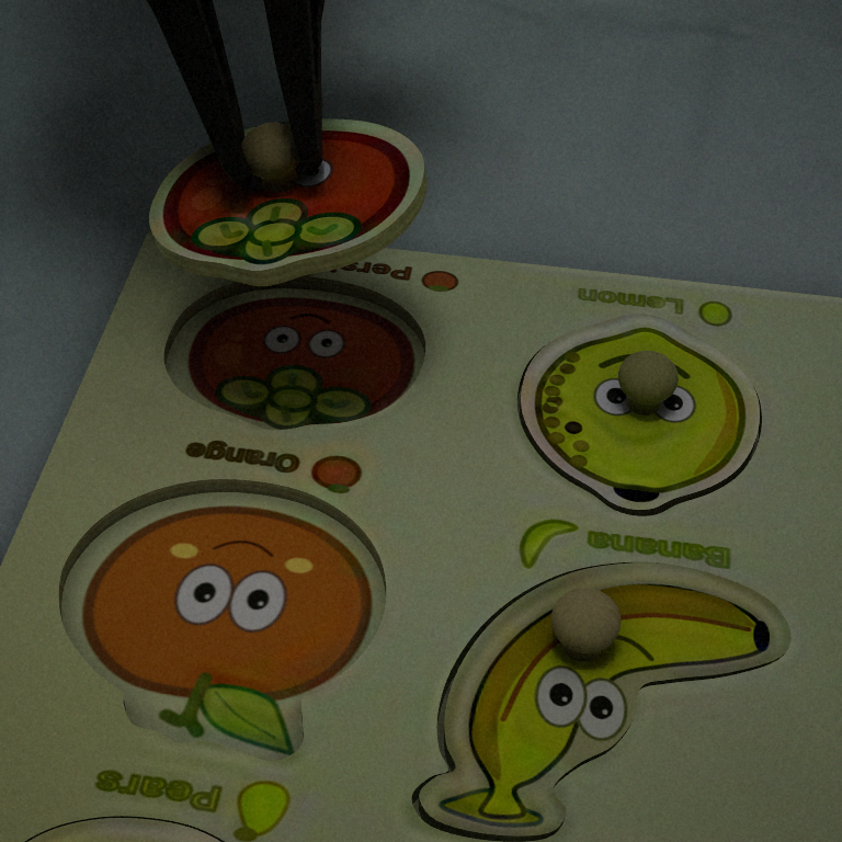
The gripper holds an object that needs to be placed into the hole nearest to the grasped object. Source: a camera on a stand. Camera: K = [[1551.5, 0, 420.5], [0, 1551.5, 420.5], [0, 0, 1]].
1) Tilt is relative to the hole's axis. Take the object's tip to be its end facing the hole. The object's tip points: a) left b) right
b
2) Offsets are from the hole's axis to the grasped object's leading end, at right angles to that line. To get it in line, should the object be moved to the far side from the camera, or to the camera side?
To the far side from the camera, 2 mm.
